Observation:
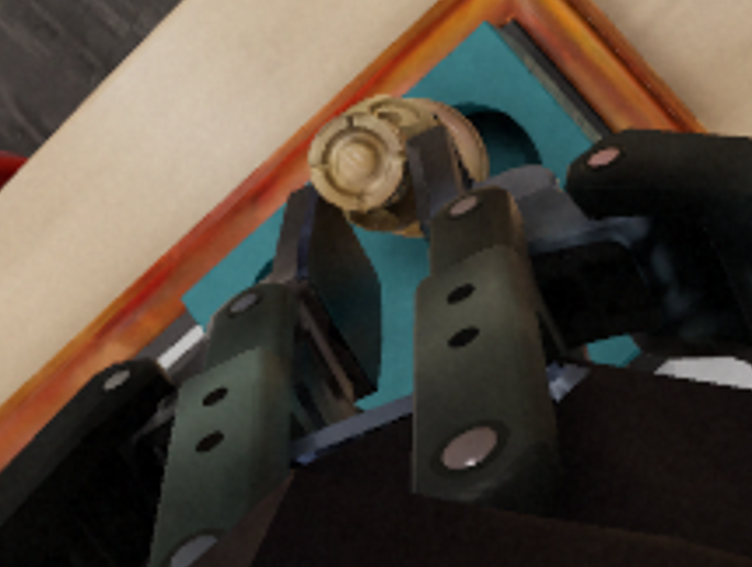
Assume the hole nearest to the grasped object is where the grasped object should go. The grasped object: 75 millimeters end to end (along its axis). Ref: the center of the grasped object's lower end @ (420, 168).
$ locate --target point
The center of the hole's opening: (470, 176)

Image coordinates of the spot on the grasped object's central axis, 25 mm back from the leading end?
(402, 164)
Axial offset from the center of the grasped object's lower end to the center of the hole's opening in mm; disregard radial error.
Can't tell exactly from nearly end-on: about 0 to 20 mm. A look from the side would settle it.
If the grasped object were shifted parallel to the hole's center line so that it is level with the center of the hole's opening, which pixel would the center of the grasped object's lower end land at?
(430, 169)
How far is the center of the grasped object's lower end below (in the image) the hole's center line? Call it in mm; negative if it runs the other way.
-0.3
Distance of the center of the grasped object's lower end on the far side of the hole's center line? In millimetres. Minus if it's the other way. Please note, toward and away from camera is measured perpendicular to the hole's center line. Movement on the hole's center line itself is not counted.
9.4
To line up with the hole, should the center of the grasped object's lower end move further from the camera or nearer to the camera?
Nearer
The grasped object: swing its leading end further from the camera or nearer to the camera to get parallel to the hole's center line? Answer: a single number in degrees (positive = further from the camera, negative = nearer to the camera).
-9
